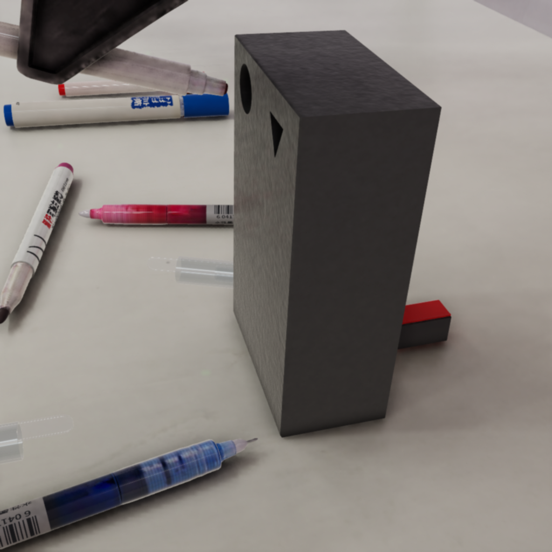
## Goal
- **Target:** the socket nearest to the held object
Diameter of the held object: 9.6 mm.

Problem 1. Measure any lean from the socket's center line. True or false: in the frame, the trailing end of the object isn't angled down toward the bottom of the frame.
True
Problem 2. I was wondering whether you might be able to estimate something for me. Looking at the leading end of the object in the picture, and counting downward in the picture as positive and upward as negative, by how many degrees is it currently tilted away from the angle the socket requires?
+15°
